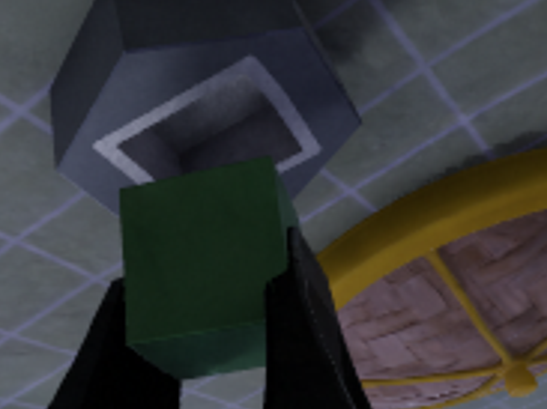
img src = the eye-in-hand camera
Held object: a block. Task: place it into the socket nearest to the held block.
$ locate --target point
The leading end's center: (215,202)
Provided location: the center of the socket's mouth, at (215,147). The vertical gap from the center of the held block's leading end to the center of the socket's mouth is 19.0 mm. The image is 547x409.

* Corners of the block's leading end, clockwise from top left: (117,187), (271,152), (300,216), (169,244)
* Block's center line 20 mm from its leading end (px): (223,282)
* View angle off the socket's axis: 49°
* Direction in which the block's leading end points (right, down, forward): [-0.09, -0.84, 0.54]
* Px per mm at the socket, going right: 3.9
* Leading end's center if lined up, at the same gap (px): (232,204)
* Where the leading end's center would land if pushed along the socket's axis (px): (199,145)
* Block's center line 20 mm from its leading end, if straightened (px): (234,273)
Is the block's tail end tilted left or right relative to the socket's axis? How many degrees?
9° left
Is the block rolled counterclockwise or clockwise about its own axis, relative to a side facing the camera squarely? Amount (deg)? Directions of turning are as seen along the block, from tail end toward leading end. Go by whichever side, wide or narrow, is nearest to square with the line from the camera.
14° counterclockwise
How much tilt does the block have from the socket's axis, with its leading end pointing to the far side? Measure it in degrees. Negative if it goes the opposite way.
-9
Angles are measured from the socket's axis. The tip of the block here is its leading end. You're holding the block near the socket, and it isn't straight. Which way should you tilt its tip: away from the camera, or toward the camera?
away
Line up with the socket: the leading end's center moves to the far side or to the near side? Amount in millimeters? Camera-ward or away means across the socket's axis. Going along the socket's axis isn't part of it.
2.6 mm to the far side
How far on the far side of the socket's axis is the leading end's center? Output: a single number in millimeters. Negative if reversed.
-2.6
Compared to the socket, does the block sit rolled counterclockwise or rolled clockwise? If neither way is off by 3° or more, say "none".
Clockwise
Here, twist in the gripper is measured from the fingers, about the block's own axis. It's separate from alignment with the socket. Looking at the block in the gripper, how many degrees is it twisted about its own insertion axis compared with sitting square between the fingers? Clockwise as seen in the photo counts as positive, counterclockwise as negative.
9°
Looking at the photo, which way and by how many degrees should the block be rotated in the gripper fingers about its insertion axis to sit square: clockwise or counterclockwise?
counterclockwise, 9°
